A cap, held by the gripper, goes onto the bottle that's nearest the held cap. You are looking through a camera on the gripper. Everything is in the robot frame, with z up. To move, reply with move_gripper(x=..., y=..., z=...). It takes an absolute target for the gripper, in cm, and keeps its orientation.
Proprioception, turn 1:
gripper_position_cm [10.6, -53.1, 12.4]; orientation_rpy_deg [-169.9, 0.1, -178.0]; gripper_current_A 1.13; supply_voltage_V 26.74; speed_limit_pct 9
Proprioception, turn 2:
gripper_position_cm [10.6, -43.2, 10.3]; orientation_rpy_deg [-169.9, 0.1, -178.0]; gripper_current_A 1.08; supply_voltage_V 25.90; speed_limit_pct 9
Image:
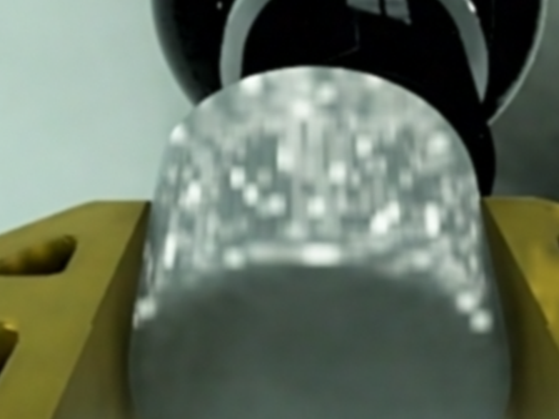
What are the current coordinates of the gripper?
[10.6, -43.2, 10.3]

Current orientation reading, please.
[-169.9, 0.1, -178.0]

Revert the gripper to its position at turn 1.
move_gripper(x=10.6, y=-53.1, z=12.4)

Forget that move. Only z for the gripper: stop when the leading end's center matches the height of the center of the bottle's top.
move_gripper(x=10.6, y=-43.2, z=9.9)
